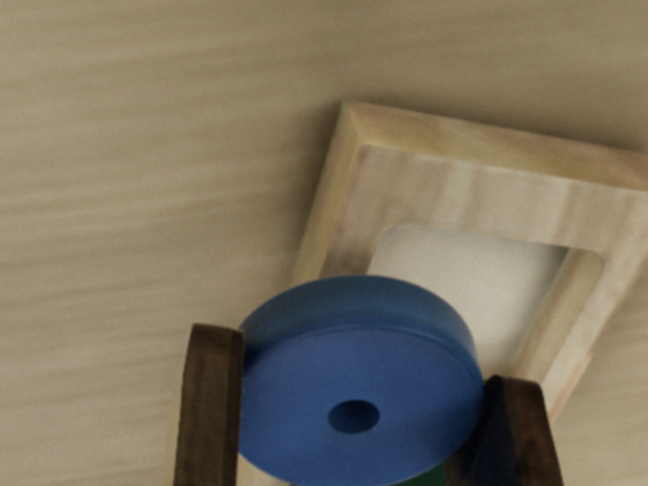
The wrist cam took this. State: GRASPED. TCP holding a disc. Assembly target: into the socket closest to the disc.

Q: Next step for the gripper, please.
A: Swing the disc's tail end 7° right, pivoting on its leading end. Move the disc 18.3 mm right and 14.8 mm farther from the camera. Then slide it straight in.

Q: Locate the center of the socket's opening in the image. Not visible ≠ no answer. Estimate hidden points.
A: (460, 333)

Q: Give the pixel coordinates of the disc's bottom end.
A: (348, 365)

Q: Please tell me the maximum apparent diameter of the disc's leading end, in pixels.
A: 253 px

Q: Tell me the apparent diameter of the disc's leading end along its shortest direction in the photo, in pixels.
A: 173 px

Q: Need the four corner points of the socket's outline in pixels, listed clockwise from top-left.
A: (385, 220), (614, 253), (520, 423), (318, 407)

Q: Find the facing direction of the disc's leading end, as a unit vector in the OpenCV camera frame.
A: [-0.06, -0.74, 0.67]

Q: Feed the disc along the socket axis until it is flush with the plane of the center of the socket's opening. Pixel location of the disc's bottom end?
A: (332, 306)

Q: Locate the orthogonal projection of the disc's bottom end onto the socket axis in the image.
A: (483, 390)

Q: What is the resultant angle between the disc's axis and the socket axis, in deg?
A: 7°
